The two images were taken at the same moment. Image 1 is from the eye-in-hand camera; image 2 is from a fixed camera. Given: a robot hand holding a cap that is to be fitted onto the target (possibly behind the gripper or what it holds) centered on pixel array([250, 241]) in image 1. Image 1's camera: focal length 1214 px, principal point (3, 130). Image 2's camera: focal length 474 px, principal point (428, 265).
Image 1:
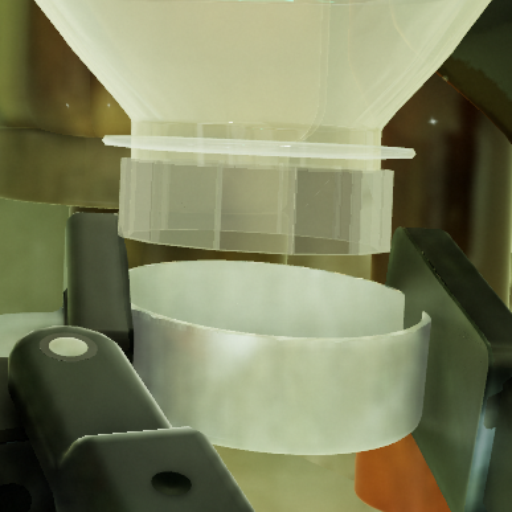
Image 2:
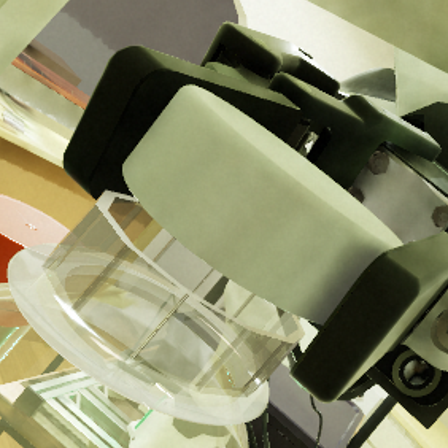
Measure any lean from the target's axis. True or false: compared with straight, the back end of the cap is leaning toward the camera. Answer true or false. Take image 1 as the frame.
false

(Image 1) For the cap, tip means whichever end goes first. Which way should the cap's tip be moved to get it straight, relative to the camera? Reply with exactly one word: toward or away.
away

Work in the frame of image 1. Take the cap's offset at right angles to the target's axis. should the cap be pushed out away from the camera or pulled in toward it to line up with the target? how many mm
pushed out away from the camera, 2 mm

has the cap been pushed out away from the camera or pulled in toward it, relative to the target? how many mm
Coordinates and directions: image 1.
pulled in toward the camera, 2 mm

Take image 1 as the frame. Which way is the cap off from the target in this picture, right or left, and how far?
Right, 2 mm

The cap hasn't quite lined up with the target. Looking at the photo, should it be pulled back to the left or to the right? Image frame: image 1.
It should be pulled back to the left.

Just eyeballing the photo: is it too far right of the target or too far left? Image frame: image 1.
It's too far right.
